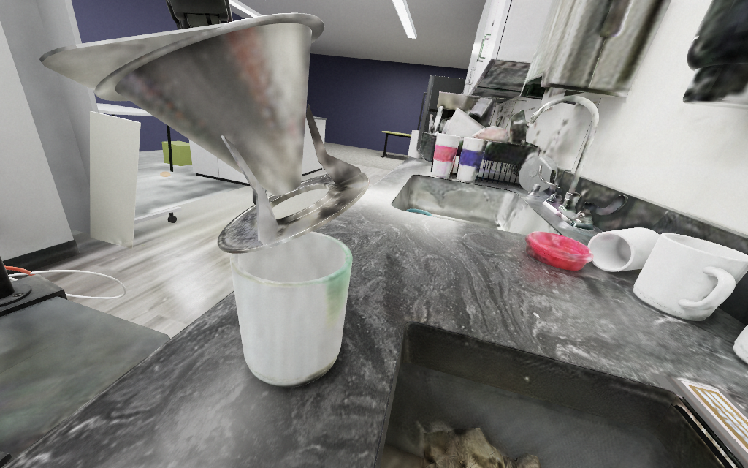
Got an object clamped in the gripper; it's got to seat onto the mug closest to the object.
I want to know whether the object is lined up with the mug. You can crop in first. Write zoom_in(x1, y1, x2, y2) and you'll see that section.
zoom_in(70, 20, 460, 410)
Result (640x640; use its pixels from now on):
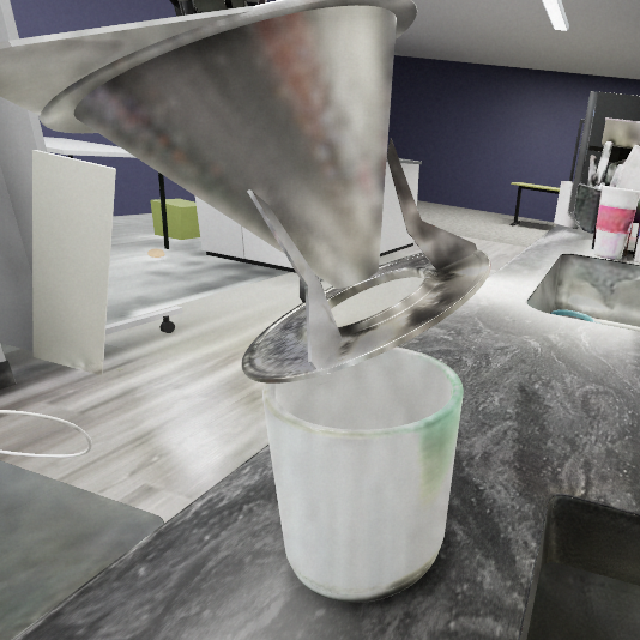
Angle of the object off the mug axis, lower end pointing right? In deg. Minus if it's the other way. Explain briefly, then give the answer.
Lower end at (370, 305)
50 mm back along its center line: (305, 176)
If it were straight, that would be at (372, 168)
The difference has a component of 68.4 px left
At about 3.1 px/mm, that's 68.4 / 3.1 = 22.1 mm
Its upper end leans asin(22.1 / 50) = 26° that way, so its lower end points right
Answer: 26
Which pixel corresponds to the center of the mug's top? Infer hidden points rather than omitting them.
(369, 380)
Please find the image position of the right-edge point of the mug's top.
(462, 380)
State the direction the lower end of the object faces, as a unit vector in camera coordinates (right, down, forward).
[0.31, 0.83, 0.47]
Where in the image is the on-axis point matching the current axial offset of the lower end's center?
(370, 303)
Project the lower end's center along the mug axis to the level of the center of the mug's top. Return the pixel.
(369, 382)
